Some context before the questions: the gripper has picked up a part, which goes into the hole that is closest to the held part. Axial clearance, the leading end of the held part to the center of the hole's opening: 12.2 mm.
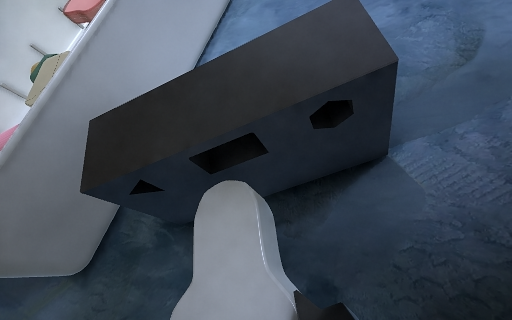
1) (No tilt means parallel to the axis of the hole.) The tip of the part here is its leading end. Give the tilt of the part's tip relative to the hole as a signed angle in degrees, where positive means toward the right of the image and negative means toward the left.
+6°

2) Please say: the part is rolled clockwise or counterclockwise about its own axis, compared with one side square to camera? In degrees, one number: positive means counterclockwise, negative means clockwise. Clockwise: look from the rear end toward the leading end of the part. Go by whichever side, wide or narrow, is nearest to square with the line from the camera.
+26

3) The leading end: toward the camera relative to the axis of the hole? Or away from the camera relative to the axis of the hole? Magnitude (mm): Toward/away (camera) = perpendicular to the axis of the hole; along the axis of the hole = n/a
Away, 7.9 mm

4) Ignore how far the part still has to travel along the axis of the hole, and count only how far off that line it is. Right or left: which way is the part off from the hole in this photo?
It's off to the left.

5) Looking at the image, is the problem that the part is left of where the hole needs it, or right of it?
It's left of it.
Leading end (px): (233, 187)
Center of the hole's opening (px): (229, 155)
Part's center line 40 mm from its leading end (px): (237, 285)
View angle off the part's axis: 65 degrees
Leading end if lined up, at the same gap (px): (234, 179)
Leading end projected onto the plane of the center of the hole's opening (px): (229, 164)
